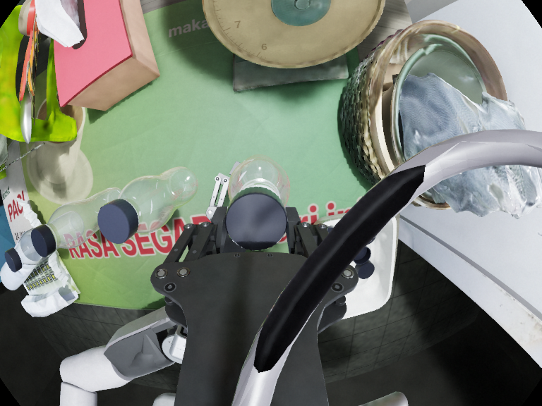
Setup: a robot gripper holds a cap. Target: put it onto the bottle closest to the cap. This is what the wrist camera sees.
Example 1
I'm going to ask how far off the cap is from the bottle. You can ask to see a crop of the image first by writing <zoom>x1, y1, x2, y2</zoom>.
<zoom>190, 170, 290, 270</zoom>
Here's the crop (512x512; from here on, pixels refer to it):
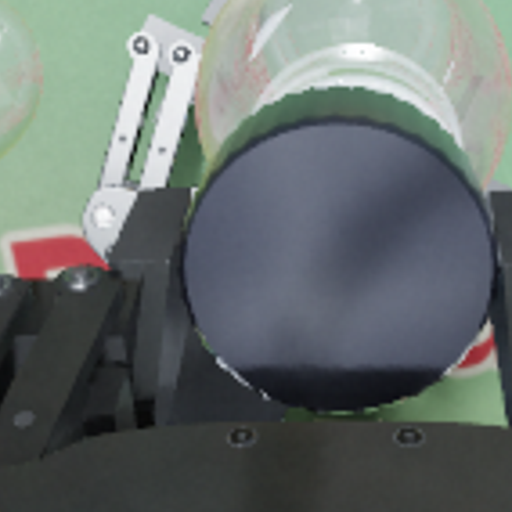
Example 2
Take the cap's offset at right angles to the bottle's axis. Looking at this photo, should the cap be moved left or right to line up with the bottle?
It should be moved right.
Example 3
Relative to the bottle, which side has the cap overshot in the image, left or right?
Left
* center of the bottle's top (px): [353, 185]
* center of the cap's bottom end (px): [340, 228]
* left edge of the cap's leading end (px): [195, 225]
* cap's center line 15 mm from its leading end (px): [338, 266]
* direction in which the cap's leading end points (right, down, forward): [-0.05, -0.27, 0.96]
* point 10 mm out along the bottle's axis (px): [353, 204]
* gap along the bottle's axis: 15.7 mm
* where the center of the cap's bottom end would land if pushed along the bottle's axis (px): [341, 196]
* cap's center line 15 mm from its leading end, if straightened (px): [339, 264]
